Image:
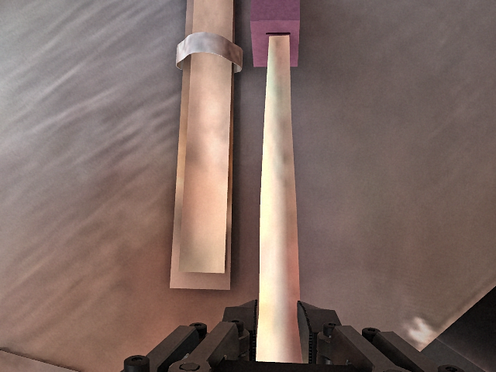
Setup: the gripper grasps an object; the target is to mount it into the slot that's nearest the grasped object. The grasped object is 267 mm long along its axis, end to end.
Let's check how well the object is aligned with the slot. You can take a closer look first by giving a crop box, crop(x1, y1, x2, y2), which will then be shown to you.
crop(240, 0, 340, 100)
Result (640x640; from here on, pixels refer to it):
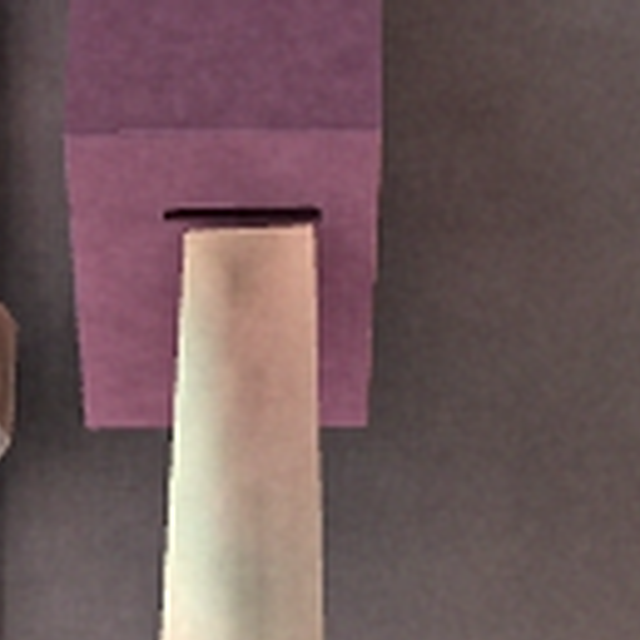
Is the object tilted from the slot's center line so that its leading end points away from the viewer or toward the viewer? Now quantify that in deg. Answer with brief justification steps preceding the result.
If it were straight, the object would be seen about 47° from end-on
It's seen about 52° from end-on
Its rear end leans 52 - 47 = 5° away from the viewer, so its leading end points toward the viewer
Answer: toward, 5°
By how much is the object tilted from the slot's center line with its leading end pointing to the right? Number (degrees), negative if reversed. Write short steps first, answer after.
Leading end at (249, 229)
30 mm back along its center line: (247, 504)
If it were straight, that would be at (246, 485)
The difference has a component of 1.7 px to the right
At about 11.18 px/mm, that's 1.7 / 11.18 = 0.2 mm
Its rear end leans asin(0.2 / 30) = 0° that way
Answer: 0
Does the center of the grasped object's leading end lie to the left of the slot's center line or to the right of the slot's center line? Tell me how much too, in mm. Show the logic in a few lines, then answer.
Leading end at (249, 229), slot at (242, 213)
Gap along the axis ≈ 0.5 mm
Pushed straight in, it lands at (249, 225)
Its miss has a component of 7.3 px to the right
Scale that way ≈ 10.74 px/mm
Offset = 7.3 / 10.74 = 0.7 mm
Answer: right, 0.7 mm
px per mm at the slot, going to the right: 10.8
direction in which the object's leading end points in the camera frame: [0.03, -0.93, 0.35]
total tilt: 5°
